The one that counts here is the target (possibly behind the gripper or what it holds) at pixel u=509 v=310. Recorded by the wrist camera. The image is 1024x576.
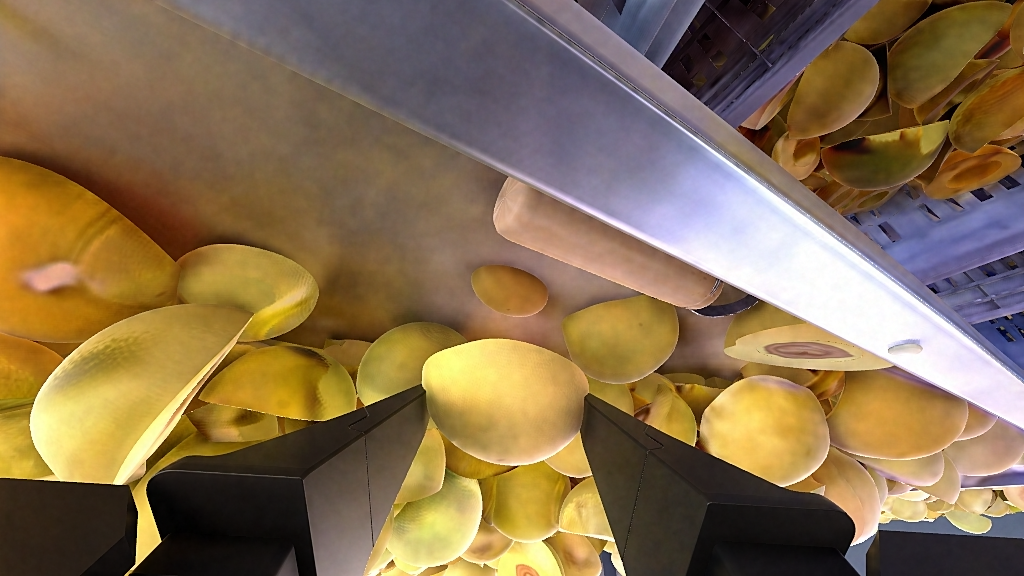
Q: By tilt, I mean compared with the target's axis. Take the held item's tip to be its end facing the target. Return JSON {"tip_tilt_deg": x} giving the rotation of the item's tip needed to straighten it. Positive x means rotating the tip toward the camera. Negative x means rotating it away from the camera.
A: {"tip_tilt_deg": 8}

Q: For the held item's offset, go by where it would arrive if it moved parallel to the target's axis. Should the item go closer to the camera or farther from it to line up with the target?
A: Closer

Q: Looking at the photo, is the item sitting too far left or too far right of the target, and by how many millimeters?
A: Too far left, 1 mm

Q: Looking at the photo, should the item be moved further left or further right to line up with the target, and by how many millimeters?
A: Further right, 1 mm

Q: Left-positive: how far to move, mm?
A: -1 mm
